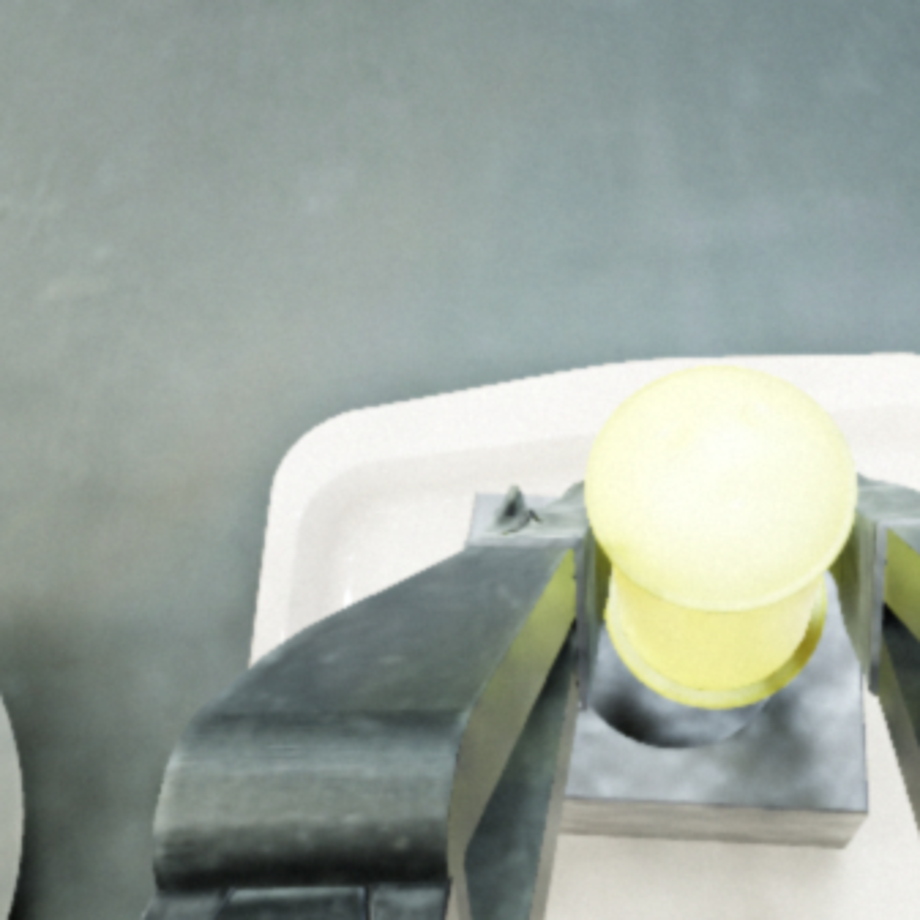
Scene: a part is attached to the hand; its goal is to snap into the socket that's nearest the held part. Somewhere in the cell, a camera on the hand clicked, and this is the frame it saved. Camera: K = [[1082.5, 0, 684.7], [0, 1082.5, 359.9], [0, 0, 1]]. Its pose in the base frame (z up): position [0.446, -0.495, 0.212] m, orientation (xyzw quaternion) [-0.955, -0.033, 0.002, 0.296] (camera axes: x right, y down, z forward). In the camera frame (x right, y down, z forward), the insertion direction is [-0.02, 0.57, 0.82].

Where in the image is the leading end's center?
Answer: (714, 597)

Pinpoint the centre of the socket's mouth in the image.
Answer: (676, 639)

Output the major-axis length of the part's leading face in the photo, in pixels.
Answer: 222 px

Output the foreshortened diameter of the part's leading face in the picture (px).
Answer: 212 px

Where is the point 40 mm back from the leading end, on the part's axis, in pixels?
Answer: (720, 483)

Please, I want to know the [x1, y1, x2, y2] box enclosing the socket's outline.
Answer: [570, 541, 783, 748]

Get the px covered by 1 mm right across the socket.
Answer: 6.1

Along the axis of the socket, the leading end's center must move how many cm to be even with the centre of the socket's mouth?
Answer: 1.4 cm

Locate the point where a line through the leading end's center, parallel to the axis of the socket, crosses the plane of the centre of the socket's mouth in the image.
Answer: (711, 630)

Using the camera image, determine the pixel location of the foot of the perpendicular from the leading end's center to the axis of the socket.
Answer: (677, 606)

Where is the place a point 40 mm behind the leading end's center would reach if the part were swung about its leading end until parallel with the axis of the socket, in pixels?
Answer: (727, 472)

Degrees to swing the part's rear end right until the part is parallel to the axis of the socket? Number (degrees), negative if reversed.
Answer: 1

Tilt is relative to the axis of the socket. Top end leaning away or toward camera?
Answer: toward

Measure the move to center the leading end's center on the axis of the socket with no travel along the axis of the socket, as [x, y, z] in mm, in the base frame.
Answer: [-5.6, -1.9, 0.0]

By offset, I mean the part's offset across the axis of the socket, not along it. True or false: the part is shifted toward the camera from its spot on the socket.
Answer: False

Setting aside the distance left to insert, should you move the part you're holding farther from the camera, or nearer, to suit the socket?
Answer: Nearer

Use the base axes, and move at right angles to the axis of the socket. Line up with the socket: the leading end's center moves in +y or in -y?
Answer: -y

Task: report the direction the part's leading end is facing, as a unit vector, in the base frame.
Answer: [0.02, 0.04, -1.00]

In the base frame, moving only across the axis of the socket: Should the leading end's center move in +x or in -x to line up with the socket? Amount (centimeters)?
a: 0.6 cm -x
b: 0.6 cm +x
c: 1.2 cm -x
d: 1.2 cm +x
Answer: a
